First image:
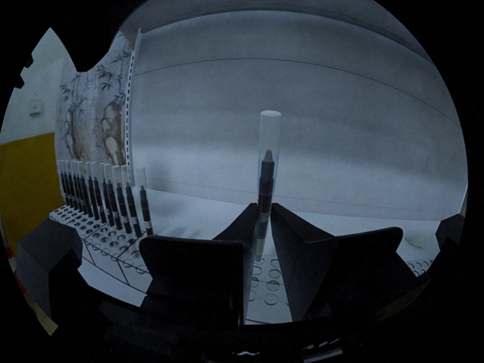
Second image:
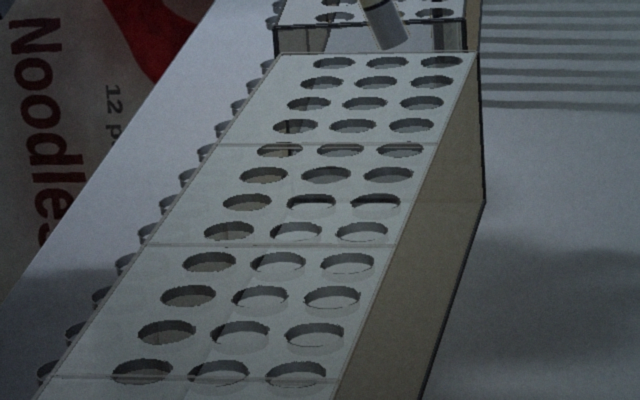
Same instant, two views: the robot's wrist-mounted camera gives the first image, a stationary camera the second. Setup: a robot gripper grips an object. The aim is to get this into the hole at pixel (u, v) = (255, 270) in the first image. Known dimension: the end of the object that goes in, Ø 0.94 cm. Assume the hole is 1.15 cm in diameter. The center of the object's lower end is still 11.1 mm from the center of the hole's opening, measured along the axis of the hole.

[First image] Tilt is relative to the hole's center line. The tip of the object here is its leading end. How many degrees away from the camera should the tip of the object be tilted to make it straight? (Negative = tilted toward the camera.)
-20°
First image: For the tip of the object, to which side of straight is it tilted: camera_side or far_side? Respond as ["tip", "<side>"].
["tip", "far_side"]
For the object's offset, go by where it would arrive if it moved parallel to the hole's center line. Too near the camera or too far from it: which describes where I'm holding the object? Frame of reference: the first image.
Too far from it.
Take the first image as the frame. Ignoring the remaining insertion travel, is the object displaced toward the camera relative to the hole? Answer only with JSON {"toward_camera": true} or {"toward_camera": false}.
{"toward_camera": false}
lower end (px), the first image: (258, 258)
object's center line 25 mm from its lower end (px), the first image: (259, 245)
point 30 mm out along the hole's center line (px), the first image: (259, 247)
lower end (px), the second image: (395, 43)
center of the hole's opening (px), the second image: (376, 82)
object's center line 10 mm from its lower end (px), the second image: (380, 11)
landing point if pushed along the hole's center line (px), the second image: (397, 82)
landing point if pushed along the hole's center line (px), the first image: (256, 266)
